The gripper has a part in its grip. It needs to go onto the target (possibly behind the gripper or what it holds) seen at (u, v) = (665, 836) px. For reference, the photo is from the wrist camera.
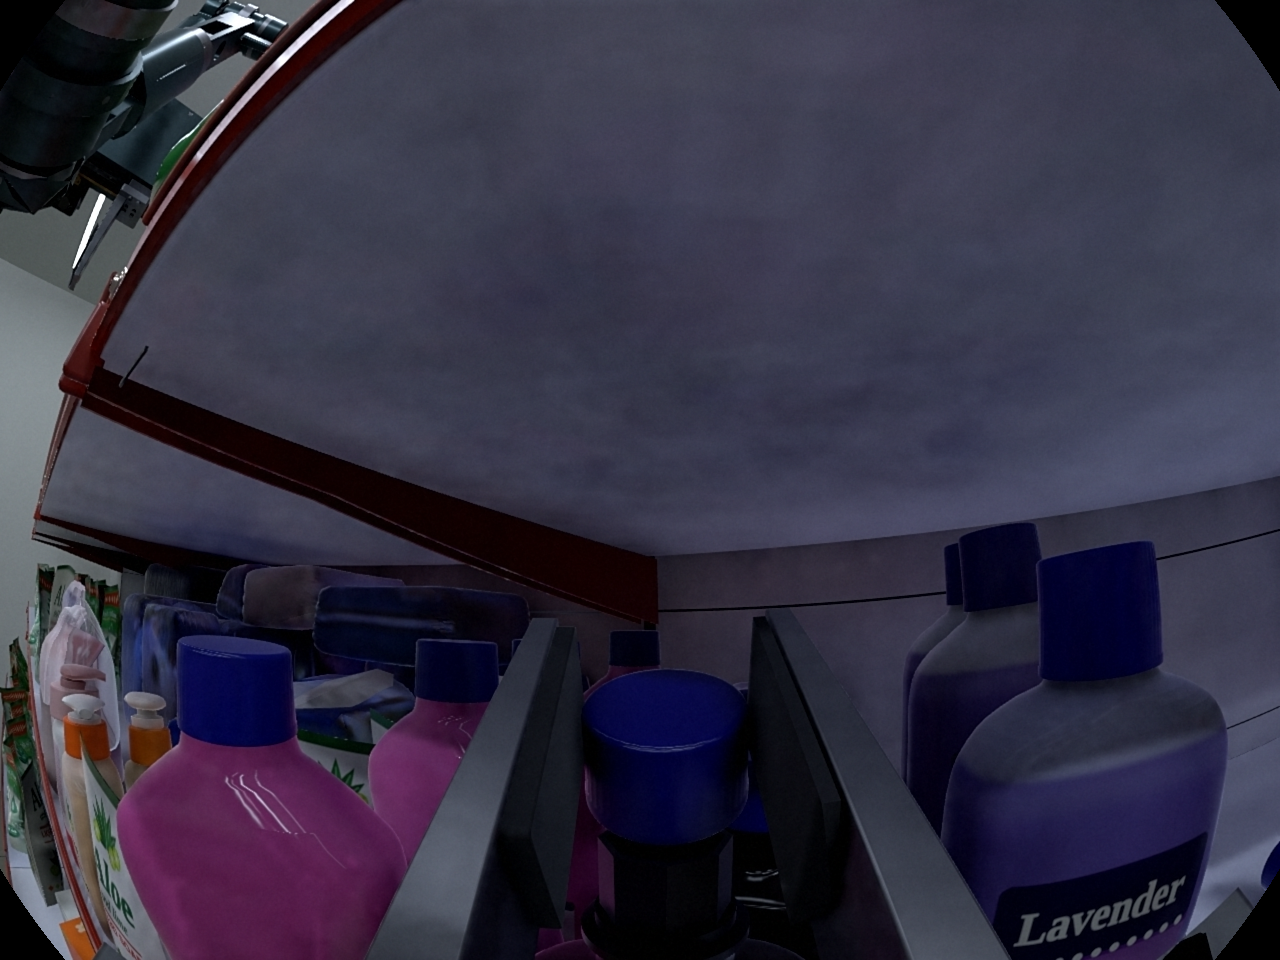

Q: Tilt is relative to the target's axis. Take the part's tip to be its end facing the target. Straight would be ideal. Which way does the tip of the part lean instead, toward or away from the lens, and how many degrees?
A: Away from the lens, 21°
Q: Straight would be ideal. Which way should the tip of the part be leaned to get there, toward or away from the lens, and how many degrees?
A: Toward the lens, 21°
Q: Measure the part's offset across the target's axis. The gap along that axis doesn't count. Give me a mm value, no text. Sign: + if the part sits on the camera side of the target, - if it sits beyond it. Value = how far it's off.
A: -4
